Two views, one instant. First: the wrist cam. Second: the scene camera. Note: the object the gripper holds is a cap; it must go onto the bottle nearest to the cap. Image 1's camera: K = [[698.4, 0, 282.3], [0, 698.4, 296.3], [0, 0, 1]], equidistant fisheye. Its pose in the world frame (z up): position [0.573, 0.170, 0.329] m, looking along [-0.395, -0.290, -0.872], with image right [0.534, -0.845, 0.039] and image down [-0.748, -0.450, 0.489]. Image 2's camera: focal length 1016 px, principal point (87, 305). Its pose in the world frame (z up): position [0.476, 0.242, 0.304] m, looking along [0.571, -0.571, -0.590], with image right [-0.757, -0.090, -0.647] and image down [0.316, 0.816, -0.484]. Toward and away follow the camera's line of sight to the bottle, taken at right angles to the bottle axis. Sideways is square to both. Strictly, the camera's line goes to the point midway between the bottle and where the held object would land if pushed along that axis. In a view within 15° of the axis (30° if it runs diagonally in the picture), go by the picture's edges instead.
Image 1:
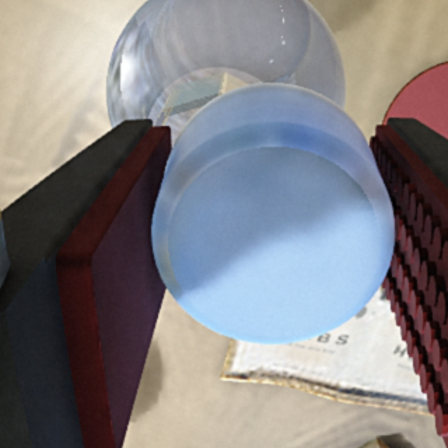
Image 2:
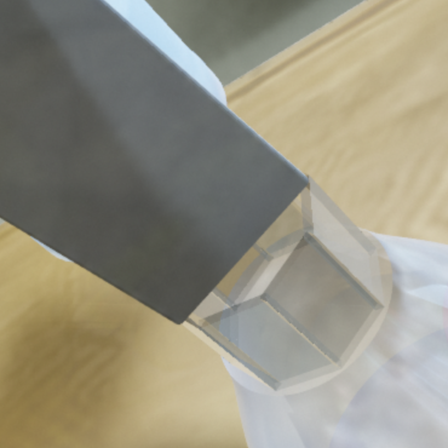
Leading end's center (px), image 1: (270, 183)
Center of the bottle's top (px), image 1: (213, 168)
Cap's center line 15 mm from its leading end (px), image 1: (272, 223)
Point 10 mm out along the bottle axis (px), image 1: (209, 188)
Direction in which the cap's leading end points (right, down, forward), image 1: [-0.03, -0.50, 0.86]
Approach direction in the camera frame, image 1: [-0.04, -0.49, 0.87]
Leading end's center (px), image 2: (130, 164)
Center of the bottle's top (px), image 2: (229, 240)
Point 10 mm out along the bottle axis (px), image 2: (186, 200)
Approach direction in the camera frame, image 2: [0.65, 0.48, 0.59]
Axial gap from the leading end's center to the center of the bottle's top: 13.6 mm
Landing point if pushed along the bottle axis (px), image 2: (190, 218)
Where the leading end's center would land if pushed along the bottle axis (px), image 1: (269, 156)
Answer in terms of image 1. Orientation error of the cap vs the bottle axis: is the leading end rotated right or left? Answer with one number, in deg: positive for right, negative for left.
0
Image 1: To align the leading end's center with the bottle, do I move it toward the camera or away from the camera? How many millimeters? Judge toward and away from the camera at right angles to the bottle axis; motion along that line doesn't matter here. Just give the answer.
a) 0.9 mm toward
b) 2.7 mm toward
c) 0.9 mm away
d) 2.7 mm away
d
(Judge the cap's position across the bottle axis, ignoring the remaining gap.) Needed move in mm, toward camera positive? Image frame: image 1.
-2.7 mm
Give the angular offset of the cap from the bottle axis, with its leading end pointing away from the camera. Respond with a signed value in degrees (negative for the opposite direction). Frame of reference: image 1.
-1
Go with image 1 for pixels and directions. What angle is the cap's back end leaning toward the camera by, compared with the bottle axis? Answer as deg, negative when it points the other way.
-1
